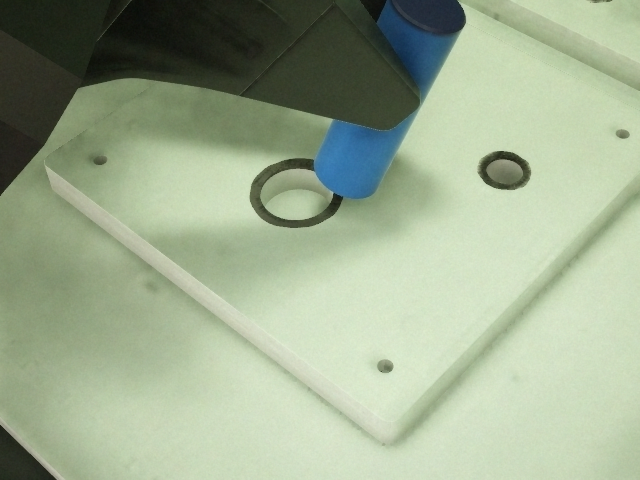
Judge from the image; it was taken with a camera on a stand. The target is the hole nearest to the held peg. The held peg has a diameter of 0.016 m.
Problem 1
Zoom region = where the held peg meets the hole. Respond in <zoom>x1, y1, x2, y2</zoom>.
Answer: <zoom>100, 0, 460, 360</zoom>
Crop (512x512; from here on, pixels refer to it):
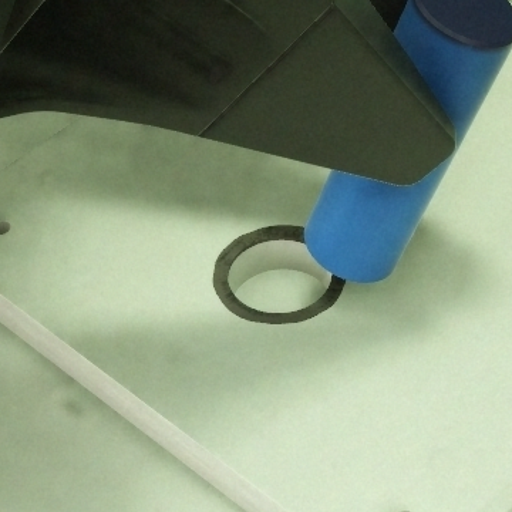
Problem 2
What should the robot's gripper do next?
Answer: Swing the held peg's back end 20 degrees to the left, pivoting on its leading end. Move the held peg 11.6 mm to the left. Then slide it straight in.
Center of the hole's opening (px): (279, 274)
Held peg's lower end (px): (349, 247)
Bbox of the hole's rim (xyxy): [227, 237, 331, 312]
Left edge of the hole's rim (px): (227, 275)
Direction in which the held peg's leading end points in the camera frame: [-0.31, 0.63, 0.71]
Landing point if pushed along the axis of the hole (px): (350, 272)
